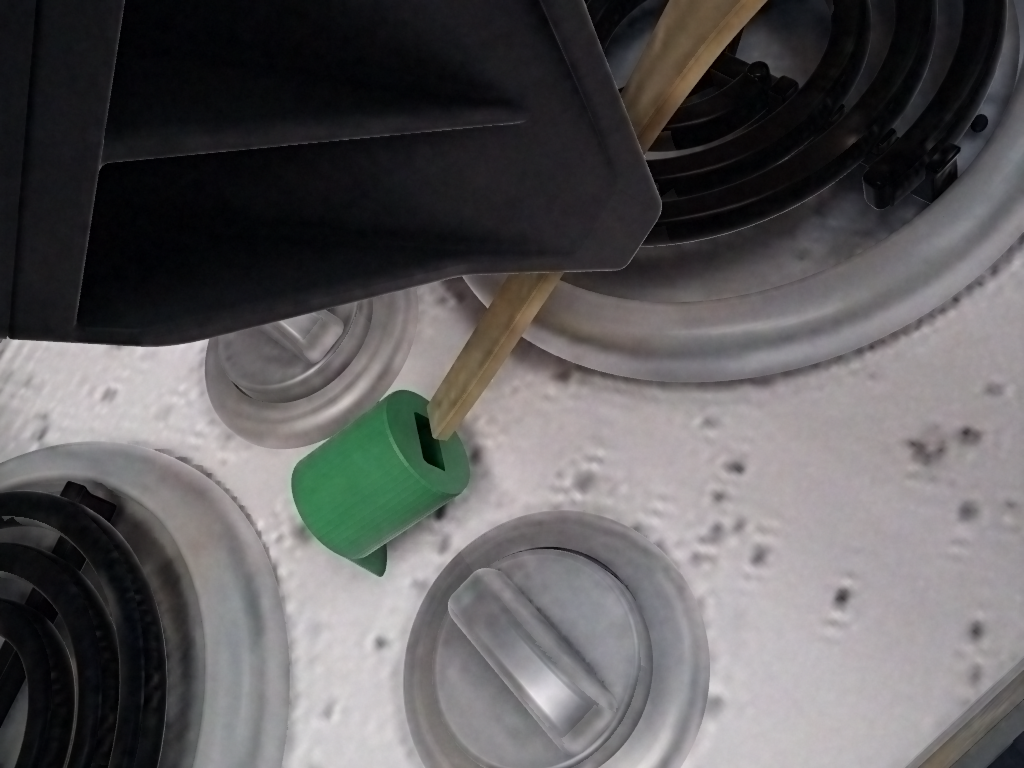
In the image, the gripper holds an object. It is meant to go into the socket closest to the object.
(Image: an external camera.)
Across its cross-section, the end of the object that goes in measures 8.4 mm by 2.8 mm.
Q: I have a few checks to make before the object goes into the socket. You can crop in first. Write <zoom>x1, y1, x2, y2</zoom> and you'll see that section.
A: <zoom>350, 280, 610, 540</zoom>
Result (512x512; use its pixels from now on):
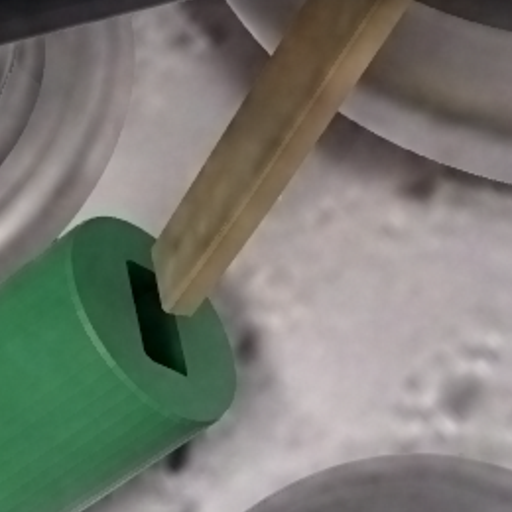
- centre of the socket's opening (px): [156, 316]
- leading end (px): [170, 281]
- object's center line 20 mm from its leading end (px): [269, 131]
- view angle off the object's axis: 47.2°
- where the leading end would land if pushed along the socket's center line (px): [136, 305]
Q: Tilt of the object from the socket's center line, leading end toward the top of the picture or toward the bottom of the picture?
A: down
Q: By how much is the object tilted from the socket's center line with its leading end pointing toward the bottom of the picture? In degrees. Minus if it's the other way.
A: 15.5
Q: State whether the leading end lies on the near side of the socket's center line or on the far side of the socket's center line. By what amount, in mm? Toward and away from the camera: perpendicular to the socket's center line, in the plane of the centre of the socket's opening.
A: 2 mm to the near side
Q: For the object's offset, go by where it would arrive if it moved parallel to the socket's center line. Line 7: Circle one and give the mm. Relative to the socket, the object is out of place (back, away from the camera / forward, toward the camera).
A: Forward, toward the camera, 2 mm
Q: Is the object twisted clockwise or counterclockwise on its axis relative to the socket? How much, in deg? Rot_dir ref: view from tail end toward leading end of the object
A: 1.5° clockwise
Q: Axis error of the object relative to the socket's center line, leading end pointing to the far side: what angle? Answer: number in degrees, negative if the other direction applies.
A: 17.5
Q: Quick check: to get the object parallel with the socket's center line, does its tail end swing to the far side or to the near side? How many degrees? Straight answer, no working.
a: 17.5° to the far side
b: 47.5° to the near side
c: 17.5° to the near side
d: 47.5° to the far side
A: a
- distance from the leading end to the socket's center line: 3 mm
